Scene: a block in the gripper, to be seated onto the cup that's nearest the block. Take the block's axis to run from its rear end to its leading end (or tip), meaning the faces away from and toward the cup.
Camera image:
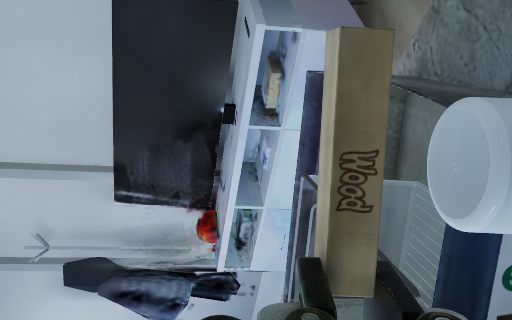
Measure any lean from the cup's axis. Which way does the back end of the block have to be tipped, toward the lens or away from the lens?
Toward the lens
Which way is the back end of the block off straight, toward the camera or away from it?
Away from the camera, by 9°.
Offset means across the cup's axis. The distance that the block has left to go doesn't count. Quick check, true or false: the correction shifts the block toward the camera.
False
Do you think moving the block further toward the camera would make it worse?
Yes
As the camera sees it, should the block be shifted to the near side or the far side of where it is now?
the far side
